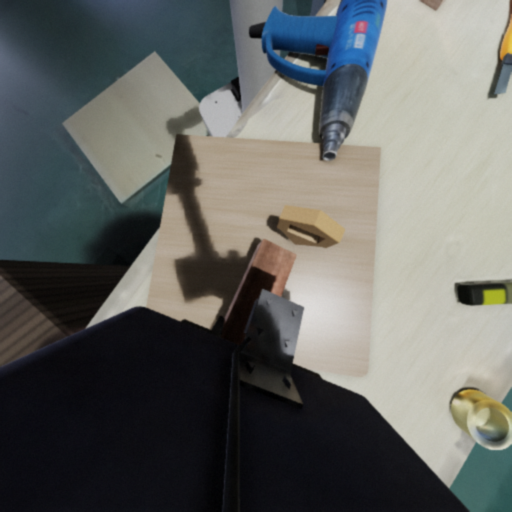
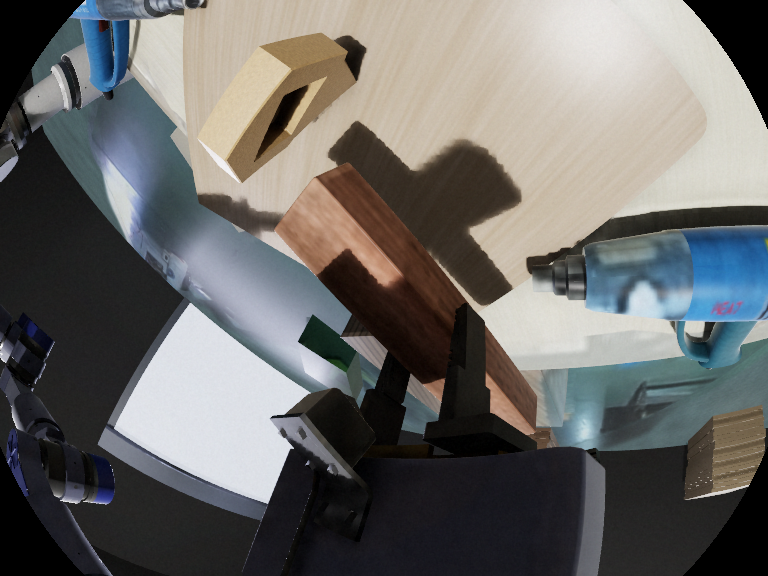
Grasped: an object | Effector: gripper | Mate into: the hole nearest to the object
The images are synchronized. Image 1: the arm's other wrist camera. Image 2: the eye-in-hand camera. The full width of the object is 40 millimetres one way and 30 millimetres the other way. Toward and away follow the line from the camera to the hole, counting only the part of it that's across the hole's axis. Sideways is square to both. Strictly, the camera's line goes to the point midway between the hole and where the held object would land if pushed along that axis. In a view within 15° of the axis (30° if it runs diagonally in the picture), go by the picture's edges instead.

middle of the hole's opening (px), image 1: (304, 234)
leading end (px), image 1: (276, 249)
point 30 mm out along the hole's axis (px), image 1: (294, 258)
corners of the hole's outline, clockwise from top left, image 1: (290, 224), (325, 238), (317, 243), (286, 231)
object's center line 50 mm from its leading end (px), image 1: (258, 290)
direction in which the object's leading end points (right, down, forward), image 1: [0.40, -0.89, 0.24]
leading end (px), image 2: (309, 194)
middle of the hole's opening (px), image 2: (288, 118)
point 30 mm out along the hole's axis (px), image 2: (338, 159)
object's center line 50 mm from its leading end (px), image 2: (378, 270)
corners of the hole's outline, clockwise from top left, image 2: (284, 95), (327, 76), (291, 134), (253, 162)
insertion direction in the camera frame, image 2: [-0.72, -0.60, -0.34]
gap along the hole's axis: 30.1 mm
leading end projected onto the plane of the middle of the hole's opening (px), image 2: (264, 157)
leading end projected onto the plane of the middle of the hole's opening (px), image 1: (286, 225)

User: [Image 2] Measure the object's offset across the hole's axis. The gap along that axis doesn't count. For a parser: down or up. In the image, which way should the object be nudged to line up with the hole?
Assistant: up

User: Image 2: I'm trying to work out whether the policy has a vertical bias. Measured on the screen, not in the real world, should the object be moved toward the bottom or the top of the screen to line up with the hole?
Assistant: Top

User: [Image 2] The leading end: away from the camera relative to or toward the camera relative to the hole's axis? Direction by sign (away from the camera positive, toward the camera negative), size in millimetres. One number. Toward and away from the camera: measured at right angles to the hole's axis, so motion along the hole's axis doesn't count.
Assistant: +12.3

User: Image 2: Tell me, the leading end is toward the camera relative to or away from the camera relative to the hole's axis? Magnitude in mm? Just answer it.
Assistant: away, 12.3 mm

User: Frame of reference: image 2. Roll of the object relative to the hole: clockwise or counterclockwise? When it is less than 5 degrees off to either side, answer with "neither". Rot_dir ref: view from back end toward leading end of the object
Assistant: clockwise

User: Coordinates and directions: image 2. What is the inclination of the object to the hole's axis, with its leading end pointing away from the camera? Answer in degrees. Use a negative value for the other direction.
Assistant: +8

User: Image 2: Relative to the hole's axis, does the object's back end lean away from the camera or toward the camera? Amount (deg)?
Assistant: toward, 8 degrees

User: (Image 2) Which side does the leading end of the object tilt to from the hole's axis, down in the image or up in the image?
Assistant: up

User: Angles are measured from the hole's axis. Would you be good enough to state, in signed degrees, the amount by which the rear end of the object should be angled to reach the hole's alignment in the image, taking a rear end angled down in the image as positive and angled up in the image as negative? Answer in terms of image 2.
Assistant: -7°

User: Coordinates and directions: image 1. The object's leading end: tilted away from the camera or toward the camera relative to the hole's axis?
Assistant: away
